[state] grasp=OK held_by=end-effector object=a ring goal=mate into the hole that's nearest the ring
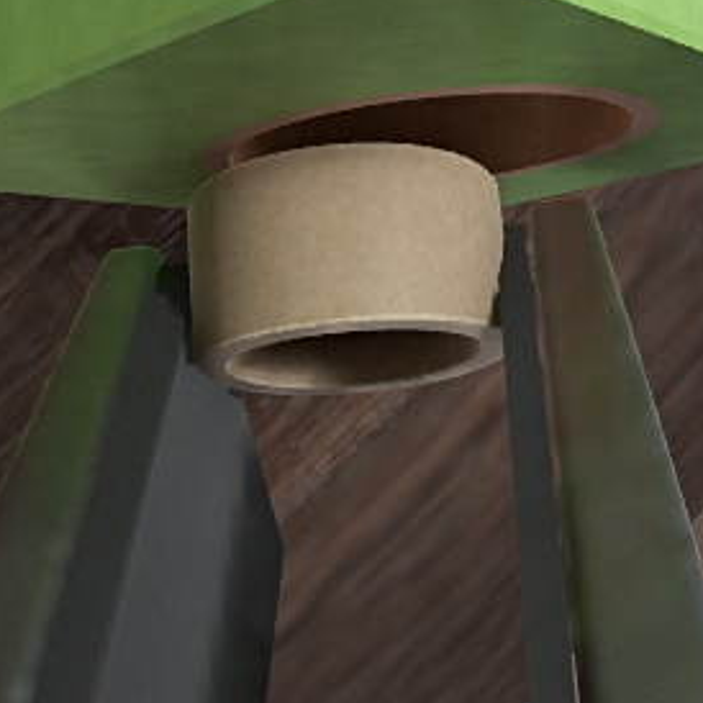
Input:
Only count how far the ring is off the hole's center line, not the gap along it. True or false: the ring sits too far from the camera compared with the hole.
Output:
True
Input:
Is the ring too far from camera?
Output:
Yes
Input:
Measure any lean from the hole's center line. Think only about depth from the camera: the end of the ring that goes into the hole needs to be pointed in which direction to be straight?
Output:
Toward the camera
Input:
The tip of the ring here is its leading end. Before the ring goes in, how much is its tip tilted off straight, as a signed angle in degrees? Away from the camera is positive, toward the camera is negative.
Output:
+9.7°
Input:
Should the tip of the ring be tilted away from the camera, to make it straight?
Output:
No
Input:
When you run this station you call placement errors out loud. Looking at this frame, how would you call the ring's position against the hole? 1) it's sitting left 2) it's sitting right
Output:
1
